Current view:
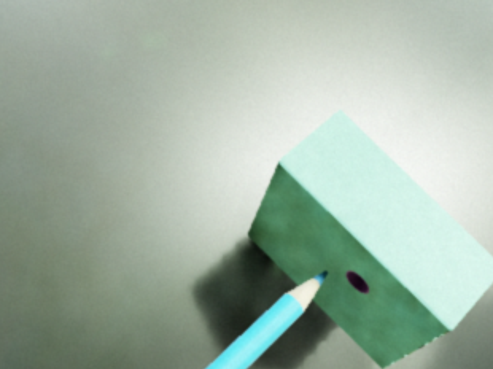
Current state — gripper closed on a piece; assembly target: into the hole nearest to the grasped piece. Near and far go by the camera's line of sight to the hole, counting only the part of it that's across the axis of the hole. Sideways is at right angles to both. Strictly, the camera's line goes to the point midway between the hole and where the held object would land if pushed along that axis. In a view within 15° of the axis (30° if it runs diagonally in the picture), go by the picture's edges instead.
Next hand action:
Swing the piece's tail end 3° away from the viewer, pivoting on its leading end. Move the piece 8.2 mm toward the bottom of the picture and 1.8 mm toward the viewer. Then push it straight in.
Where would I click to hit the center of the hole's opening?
[357, 282]
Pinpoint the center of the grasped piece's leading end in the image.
[327, 271]
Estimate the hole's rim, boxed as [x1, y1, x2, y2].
[347, 271, 368, 292]
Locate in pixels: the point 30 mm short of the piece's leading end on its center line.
[254, 341]
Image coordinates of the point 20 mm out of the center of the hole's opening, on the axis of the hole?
[310, 329]
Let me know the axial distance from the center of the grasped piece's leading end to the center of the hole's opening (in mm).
3.5 mm
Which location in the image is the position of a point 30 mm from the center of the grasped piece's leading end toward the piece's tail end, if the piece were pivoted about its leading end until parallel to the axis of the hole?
[253, 343]
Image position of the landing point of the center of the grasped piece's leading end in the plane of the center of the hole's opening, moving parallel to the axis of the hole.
[335, 263]
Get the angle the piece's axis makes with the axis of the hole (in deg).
3°
